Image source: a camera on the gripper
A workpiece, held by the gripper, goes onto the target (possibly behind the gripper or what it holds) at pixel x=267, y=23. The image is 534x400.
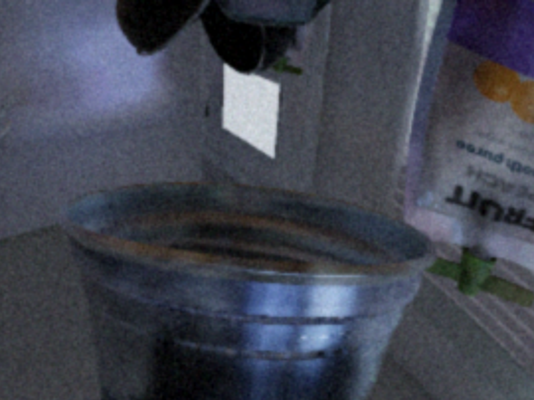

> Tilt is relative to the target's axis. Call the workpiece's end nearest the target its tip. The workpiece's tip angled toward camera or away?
away

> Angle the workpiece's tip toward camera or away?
toward

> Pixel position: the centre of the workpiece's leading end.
[249, 208]

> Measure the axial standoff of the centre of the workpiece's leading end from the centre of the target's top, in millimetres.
47 mm

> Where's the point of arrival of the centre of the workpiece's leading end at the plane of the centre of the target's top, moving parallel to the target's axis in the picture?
[260, 22]

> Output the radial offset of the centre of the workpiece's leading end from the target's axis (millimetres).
2 mm
